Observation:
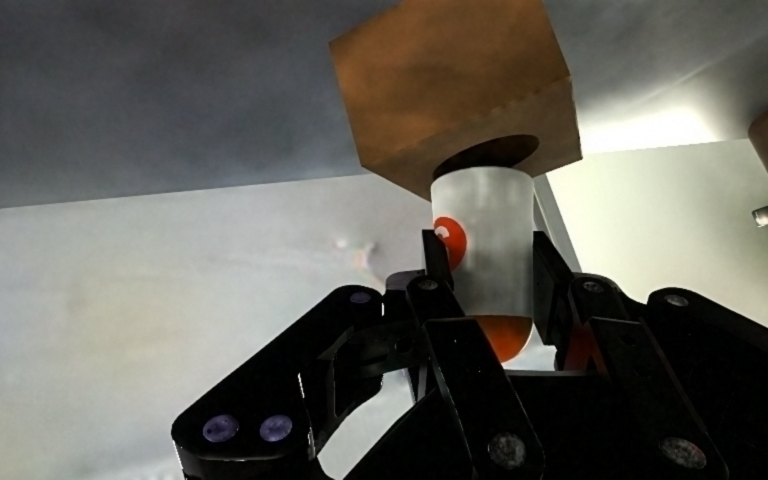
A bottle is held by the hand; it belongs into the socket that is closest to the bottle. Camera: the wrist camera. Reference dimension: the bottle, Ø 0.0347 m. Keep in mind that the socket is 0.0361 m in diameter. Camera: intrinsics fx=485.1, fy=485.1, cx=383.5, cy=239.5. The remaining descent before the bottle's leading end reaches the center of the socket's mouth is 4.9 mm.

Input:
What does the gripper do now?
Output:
Swing the bottle's back end 14° to the right and 6° further from the camera, pivoting on its leading end. Shift the bottle 3.7 mm to the right and 8.7 mm nearer to the camera. Then push it straight in.
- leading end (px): [481, 185]
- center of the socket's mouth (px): [485, 161]
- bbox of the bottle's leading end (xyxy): [430, 165, 533, 201]
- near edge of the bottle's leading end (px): [475, 165]
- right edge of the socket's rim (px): [539, 142]
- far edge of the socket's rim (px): [489, 176]
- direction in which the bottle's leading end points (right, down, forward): [0.01, -0.97, 0.25]
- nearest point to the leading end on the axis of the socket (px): [489, 175]
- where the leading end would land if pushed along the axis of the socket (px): [476, 172]
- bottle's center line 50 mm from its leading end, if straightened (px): [526, 327]
